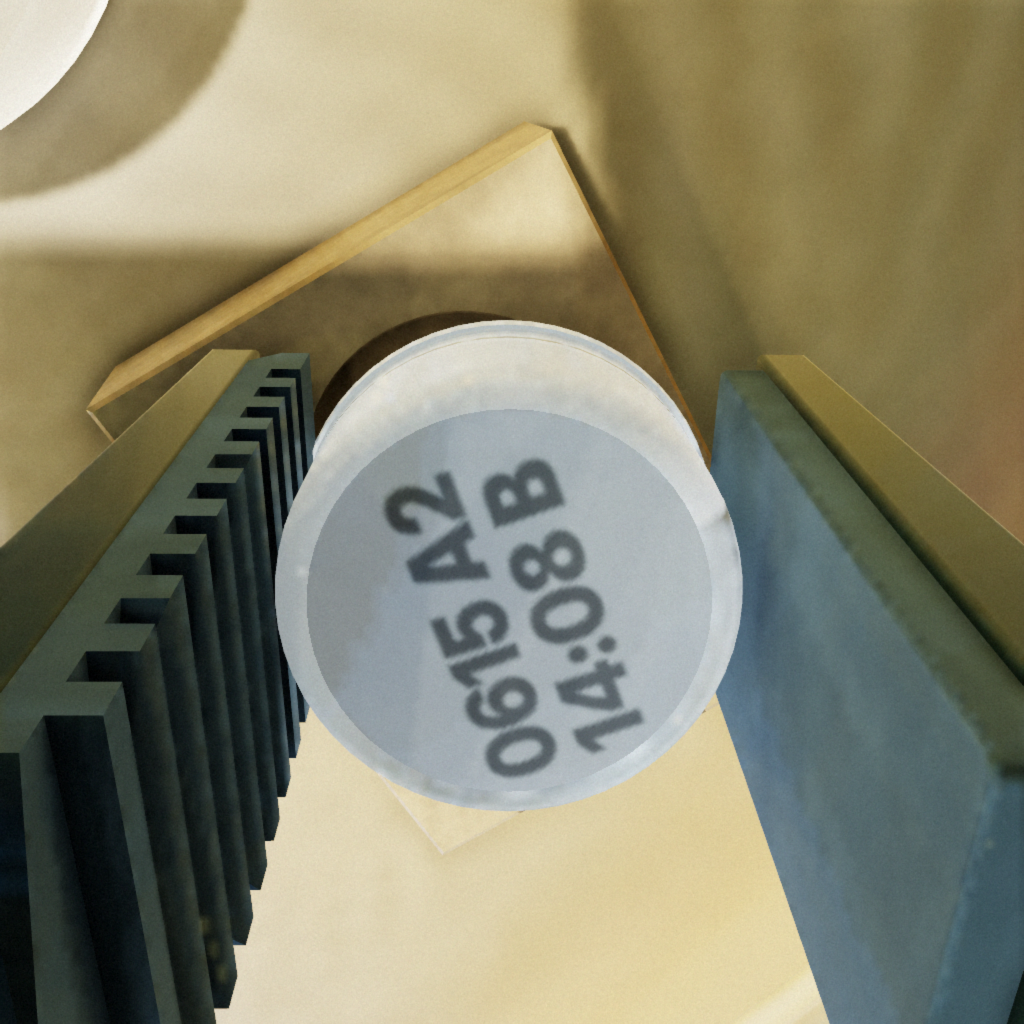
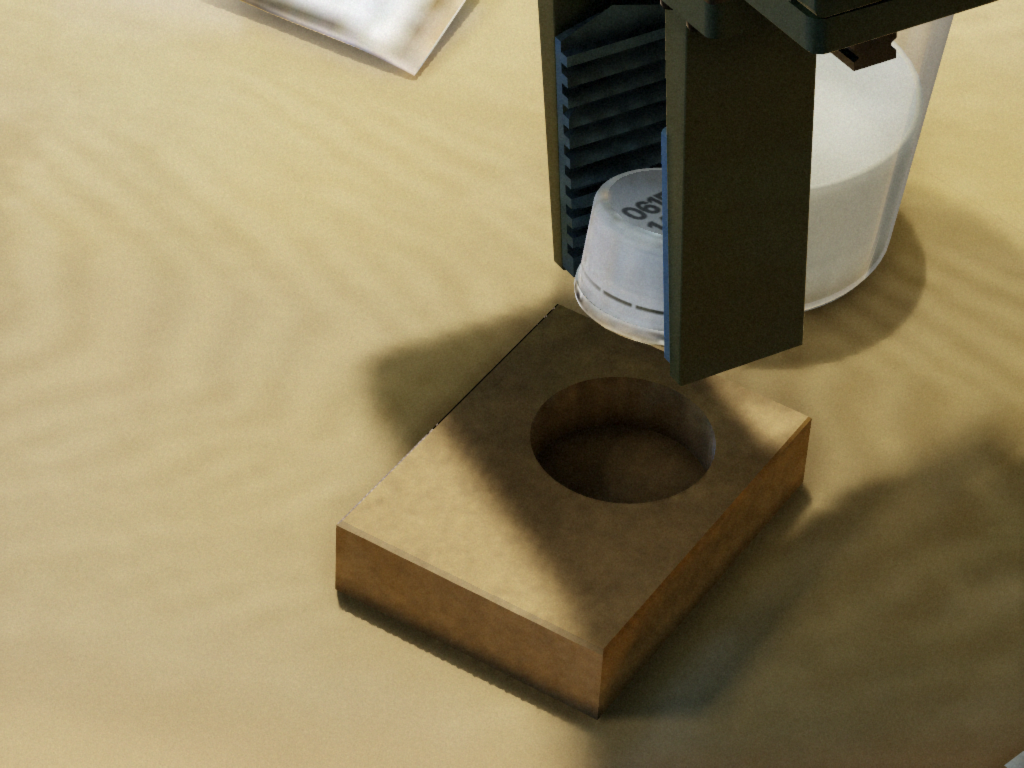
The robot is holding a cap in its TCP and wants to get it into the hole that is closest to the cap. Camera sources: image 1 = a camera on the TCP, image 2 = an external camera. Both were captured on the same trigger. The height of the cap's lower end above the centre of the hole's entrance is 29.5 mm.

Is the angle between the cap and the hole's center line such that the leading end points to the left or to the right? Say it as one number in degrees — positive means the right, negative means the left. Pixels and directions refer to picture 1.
5
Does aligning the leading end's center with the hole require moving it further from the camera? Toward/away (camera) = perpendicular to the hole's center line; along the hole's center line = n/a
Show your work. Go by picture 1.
Picture 1: leading end at (506, 523), hole at (460, 461)
Picture 2: leading end at (665, 304), hole at (623, 439)
Let g be the gap along the axis, d the offset away from picture 1's camera, and s the offset to the right in picture 1
s ≈ 2.1 mm
In picture 1 it looks 5.7 mm out along the axis: 0.37 g + 0.93 d - 0.02 s = 5.7
In picture 2 it looks 23.7 mm out along the axis: 0.73 g - 0.52 d - 0.44 s = 23.7
Solving: g = 29.7 mm, d = -5.6 mm
=> yes
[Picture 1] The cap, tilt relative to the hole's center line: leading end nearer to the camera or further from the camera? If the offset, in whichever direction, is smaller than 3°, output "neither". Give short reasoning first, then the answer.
Leading end at (506, 523)
10 mm back along its center line: (507, 561)
If it were straight, that would be at (527, 581)
The difference has a component of 23.9 px nearer to the camera
At about 12.42 px/mm, that's 23.9 / 12.42 = 1.9 mm
Its rear end leans asin(1.9 / 10) = 11° that way, so its leading end points further from the camera
=> further
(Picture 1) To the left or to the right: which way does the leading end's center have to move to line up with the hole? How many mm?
2.1 mm left
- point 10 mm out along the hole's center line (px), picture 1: (472, 498)
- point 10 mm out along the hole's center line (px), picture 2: (626, 397)
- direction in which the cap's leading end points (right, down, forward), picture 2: [-0.11, 0.86, 0.50]
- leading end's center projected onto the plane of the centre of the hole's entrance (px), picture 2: (653, 430)
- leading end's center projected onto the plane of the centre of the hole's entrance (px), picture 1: (463, 408)
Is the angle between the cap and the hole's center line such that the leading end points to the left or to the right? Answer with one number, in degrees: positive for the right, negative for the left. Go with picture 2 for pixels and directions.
-3
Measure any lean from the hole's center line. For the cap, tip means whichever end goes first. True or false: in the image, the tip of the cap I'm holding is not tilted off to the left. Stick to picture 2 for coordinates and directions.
False
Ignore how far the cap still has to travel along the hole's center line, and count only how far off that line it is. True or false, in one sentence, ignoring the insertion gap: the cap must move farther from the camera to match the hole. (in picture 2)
False, it must not move farther from the camera.
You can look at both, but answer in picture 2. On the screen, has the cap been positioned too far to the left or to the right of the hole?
It has been positioned too far to the right.
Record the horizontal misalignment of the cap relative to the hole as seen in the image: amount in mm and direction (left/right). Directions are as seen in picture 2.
5.2 mm right
